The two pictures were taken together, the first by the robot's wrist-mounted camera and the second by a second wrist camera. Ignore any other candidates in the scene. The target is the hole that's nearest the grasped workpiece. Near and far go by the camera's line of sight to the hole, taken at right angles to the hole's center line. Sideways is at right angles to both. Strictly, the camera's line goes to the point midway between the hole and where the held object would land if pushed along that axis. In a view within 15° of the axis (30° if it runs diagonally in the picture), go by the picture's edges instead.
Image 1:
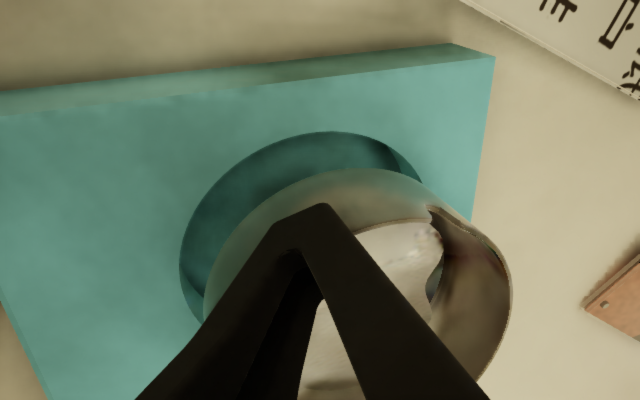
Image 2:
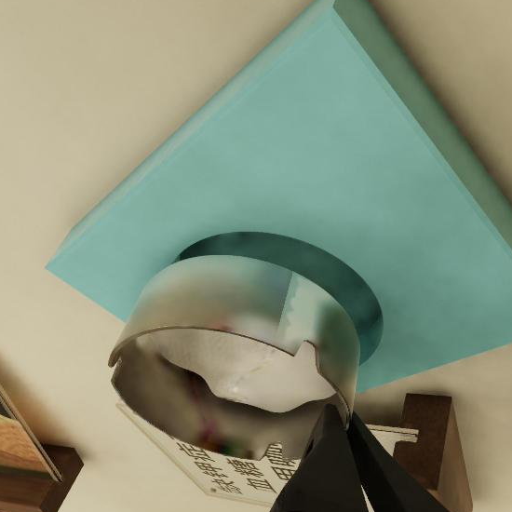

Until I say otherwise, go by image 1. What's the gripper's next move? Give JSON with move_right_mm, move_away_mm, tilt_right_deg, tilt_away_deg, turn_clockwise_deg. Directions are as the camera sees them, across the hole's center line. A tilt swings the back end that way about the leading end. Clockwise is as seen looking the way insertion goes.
{"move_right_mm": -1.3, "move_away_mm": -6.0, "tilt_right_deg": 0, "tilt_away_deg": 0, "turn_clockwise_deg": 0}
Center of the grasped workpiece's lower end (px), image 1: x=337, y=285
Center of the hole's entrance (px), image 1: x=314, y=255
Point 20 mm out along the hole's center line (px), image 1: x=337, y=294
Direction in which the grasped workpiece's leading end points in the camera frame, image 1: [-0.33, -0.45, 0.83]
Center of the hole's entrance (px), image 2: x=272, y=317
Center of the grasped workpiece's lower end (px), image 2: x=250, y=334
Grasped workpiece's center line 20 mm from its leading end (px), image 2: x=236, y=379
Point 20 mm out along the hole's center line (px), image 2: x=260, y=359
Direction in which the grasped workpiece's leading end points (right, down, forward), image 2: [0.17, -0.77, 0.62]
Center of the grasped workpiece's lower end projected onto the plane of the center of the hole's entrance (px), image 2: x=257, y=313
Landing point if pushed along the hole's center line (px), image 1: x=325, y=266
